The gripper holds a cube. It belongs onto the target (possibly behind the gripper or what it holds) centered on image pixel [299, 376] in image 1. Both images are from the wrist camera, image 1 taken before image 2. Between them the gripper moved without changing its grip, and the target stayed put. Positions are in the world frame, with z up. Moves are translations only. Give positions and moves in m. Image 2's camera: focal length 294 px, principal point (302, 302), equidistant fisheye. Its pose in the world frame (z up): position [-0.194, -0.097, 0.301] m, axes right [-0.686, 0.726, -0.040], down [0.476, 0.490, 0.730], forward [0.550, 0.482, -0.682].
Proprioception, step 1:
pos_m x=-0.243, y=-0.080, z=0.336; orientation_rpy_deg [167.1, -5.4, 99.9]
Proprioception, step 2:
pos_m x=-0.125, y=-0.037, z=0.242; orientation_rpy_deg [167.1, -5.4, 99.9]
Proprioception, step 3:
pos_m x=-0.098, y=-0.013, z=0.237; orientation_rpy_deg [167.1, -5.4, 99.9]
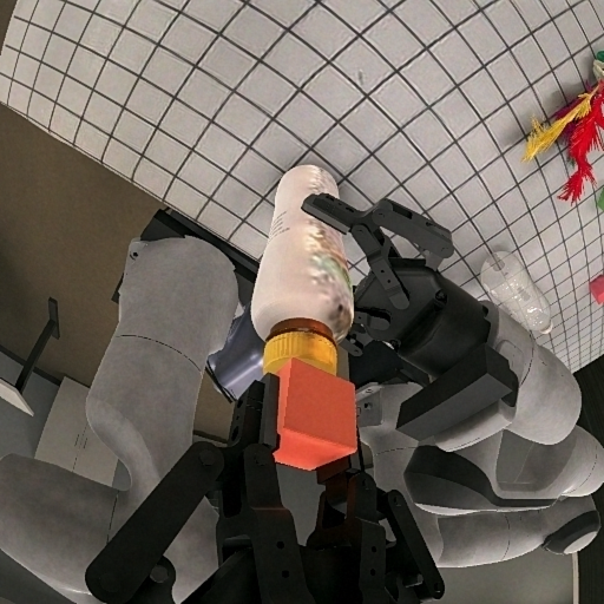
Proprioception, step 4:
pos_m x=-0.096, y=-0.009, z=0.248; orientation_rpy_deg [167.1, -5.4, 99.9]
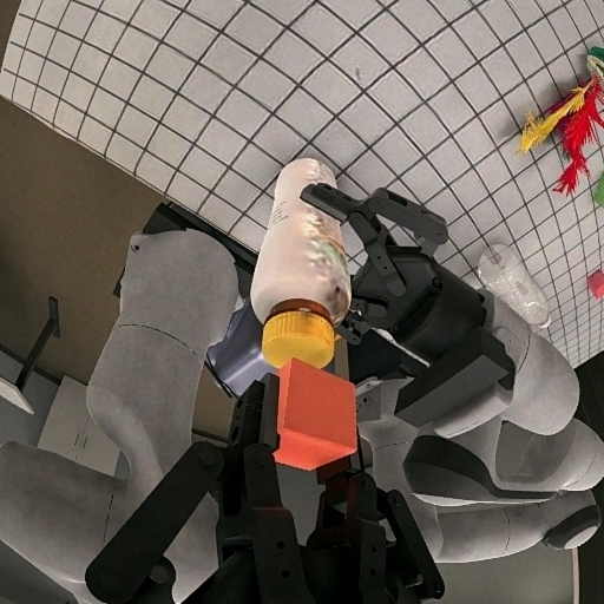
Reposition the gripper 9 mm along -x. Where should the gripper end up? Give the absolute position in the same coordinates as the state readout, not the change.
x=-0.105, y=-0.009, z=0.248

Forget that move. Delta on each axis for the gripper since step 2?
x=0.029, y=0.028, z=0.006

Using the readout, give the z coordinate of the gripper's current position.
0.248 m
